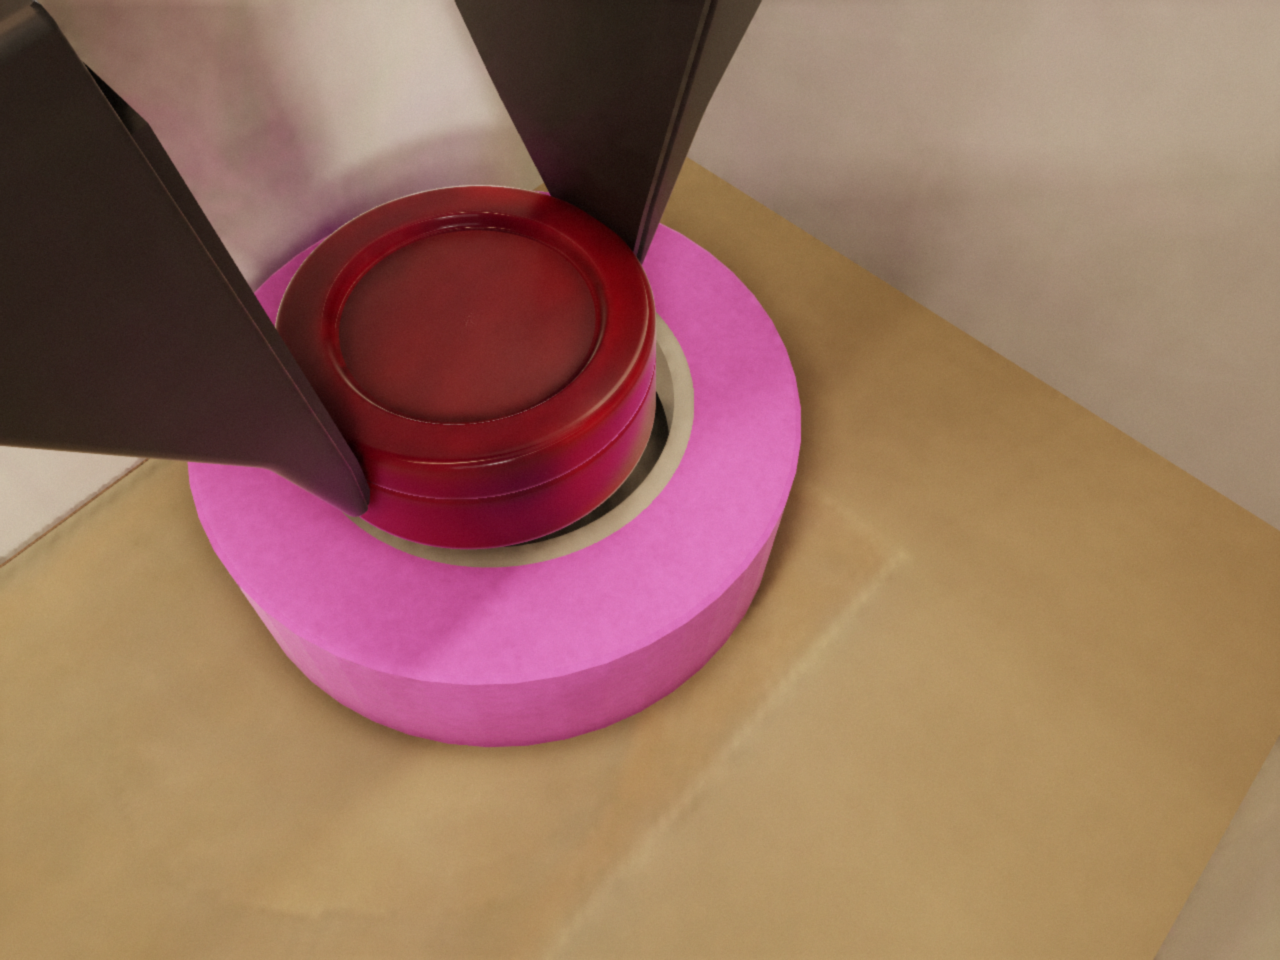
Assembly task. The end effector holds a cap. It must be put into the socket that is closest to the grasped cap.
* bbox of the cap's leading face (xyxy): [307, 274, 655, 550]
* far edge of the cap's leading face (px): x=466, y=275
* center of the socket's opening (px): x=500, y=394
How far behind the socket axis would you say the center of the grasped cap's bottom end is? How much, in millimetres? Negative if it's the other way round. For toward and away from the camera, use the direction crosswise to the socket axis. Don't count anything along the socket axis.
-2.0
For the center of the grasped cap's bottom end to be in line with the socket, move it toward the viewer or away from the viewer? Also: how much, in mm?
2.0 mm away
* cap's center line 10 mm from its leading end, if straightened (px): x=475, y=349
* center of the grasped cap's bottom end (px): x=483, y=399
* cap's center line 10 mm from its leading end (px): x=473, y=348
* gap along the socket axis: 2.0 mm
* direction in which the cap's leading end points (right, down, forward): [-0.02, 0.54, 0.84]
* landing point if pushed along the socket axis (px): x=484, y=408
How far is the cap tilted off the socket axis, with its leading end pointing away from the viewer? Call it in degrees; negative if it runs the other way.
-1
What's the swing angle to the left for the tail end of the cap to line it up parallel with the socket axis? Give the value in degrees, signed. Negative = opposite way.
-1
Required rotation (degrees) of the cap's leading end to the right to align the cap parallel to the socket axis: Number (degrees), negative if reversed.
-1
